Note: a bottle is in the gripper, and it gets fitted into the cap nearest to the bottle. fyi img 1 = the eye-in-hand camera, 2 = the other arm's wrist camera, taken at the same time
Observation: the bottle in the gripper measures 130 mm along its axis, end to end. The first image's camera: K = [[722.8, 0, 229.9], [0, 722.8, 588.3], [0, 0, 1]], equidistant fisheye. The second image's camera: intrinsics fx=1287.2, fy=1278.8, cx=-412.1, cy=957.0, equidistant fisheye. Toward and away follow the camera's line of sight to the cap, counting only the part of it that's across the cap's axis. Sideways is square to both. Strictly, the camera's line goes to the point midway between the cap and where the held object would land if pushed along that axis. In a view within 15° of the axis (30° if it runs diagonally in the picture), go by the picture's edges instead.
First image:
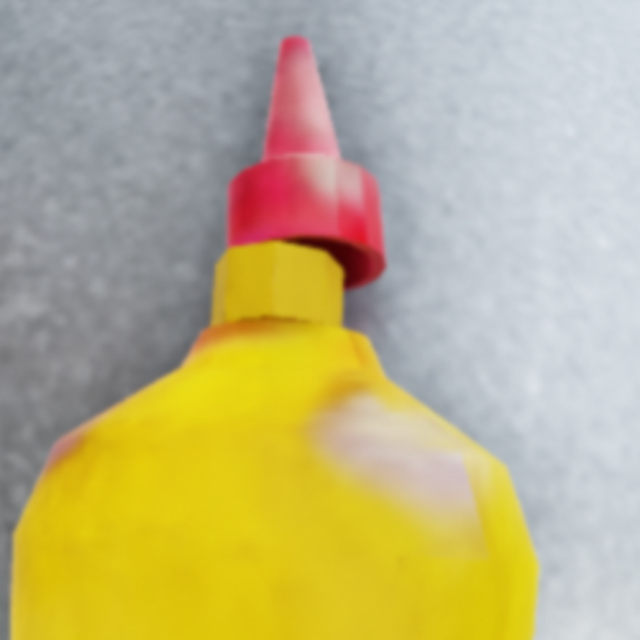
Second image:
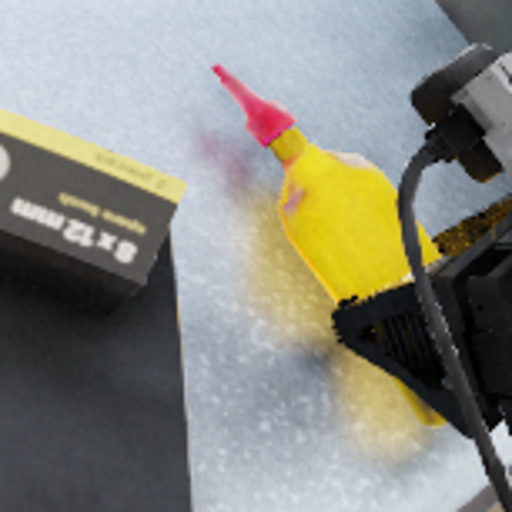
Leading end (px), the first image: (279, 266)
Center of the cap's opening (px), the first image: (306, 266)
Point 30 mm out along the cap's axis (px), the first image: (308, 503)
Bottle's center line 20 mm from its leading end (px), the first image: (270, 426)
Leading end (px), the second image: (282, 136)
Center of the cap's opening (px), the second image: (280, 134)
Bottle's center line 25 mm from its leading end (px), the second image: (320, 186)
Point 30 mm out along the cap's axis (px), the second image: (329, 190)
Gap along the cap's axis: 1.4 mm
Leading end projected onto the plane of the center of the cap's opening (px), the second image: (279, 133)
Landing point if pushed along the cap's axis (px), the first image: (279, 256)
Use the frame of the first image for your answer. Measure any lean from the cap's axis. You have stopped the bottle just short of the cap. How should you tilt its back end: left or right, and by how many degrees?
Right, 3°
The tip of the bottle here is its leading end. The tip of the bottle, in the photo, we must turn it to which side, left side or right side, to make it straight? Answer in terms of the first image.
left
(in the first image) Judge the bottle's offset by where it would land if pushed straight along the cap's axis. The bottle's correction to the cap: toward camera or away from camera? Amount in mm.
Away from camera, 3.1 mm.
